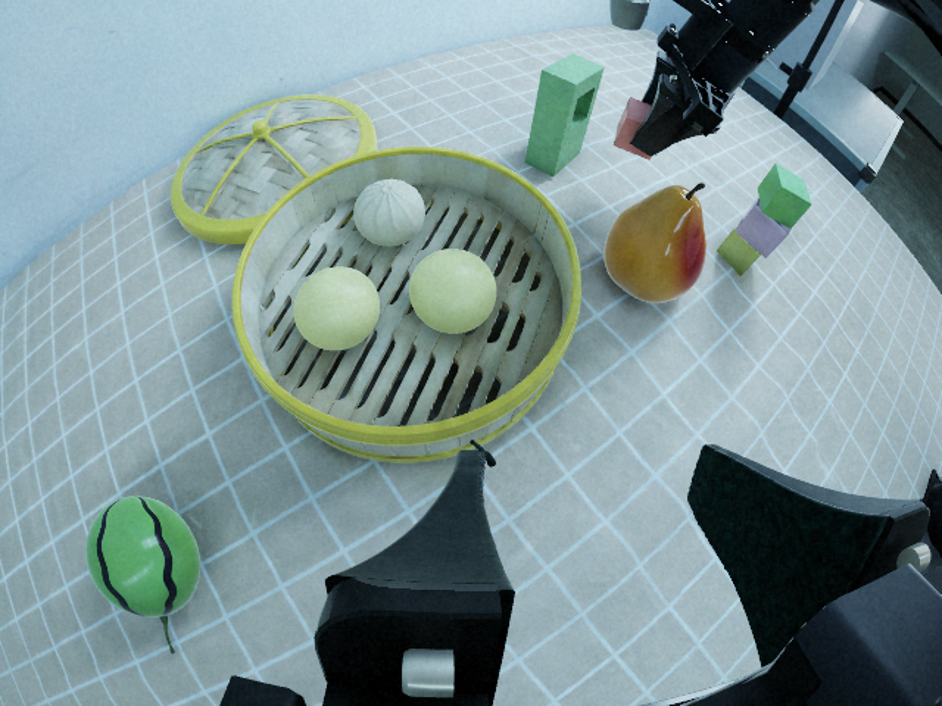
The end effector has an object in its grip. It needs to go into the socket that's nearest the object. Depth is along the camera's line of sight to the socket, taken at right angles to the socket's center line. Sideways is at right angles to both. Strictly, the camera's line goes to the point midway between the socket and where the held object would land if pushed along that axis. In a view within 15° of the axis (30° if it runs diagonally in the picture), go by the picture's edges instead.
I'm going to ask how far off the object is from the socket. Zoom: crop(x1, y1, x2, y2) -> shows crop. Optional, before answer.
crop(520, 40, 670, 190)
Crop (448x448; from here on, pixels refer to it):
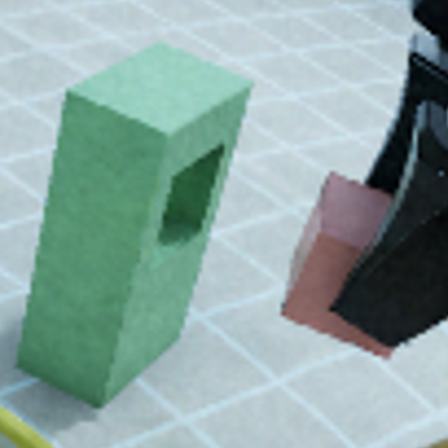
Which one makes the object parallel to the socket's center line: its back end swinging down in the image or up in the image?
down
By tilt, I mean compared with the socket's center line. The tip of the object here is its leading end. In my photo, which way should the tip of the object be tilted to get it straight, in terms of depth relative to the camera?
Away from the camera
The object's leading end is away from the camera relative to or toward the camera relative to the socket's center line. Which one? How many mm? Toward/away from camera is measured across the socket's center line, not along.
Can't tell exactly from this view: somewhere between 16.0 mm toward and 2.0 mm away. A closer look or another angle would help.
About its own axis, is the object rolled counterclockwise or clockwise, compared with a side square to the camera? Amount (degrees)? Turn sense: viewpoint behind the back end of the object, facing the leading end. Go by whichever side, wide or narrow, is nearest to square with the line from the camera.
counterclockwise, 34.2°
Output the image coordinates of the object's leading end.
(304,242)
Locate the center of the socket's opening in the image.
(188,205)
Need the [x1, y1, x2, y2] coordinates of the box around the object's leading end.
[278, 169, 329, 317]
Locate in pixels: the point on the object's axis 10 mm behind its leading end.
(336,255)
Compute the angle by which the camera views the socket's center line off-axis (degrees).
72.7°
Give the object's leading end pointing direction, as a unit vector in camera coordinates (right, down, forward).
[-0.94, -0.34, 0.04]
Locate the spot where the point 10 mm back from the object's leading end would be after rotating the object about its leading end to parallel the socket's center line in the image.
(335,258)
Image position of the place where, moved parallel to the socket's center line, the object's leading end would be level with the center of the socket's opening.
(190,185)
